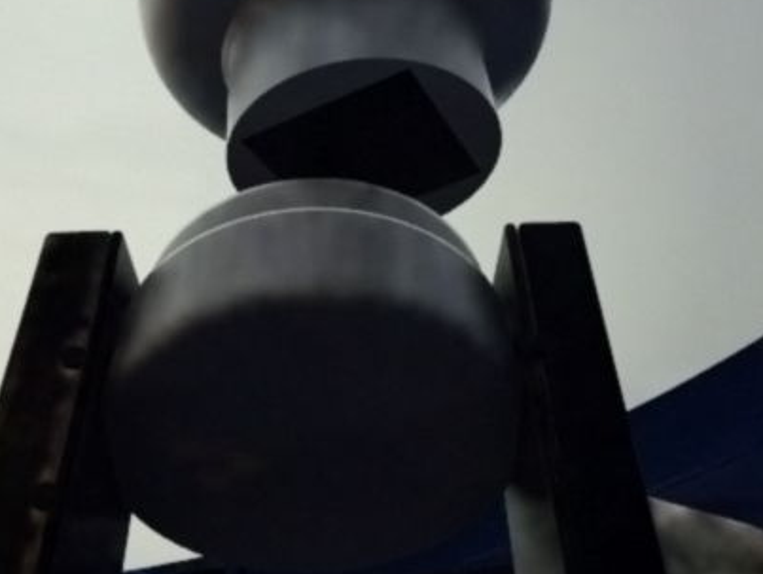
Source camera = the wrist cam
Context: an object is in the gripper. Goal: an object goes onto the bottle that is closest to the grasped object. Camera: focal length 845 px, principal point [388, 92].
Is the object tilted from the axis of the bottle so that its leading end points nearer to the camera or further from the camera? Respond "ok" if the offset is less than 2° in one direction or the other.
Further

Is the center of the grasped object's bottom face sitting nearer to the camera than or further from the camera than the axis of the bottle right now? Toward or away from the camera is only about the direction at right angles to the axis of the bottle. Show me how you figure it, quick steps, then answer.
Leading end at [318, 314], bottle at [365, 158]
Gap along the axis ≈ 16.0 mm
Pushed straight on, it lands at [312, 196]
Its miss has a component of 33.2 px further from the camera
Scale that way ≈ 5.29 px/mm
Offset = 33.2 / 5.29 = 6.3 mm
=> Further

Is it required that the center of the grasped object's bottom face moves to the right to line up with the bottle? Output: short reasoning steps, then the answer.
Leading end at [318, 314], bottle at [365, 158]
Gap along the axis ≈ 16.0 mm
Pushed straight on, it lands at [312, 196]
Its miss has a component of 56.6 px to the left
Scale that way ≈ 8.48 px/mm
Offset = 56.6 / 8.48 = 6.7 mm
=> Yes

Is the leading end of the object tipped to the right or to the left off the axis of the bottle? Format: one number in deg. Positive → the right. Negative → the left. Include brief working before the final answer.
Leading end at [318, 314]
10 mm back along its center line: [317, 390]
If it were straight, that would be at [323, 405]
The difference has a component of 4.5 px to the left
At about 10.22 px/mm, that's 4.5 / 10.22 = 0.4 mm
Its back end leans asin(0.4 / 10) = 2° that way, so its leading end points to the right
=> 2

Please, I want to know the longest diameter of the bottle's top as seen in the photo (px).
278

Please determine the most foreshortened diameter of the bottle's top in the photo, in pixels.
178

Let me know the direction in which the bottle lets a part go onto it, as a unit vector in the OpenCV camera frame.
[-0.11, -0.71, 0.69]

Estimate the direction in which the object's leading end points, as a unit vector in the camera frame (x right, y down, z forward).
[-0.06, -0.51, 0.86]

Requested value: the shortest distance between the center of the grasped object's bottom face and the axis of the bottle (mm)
9.2
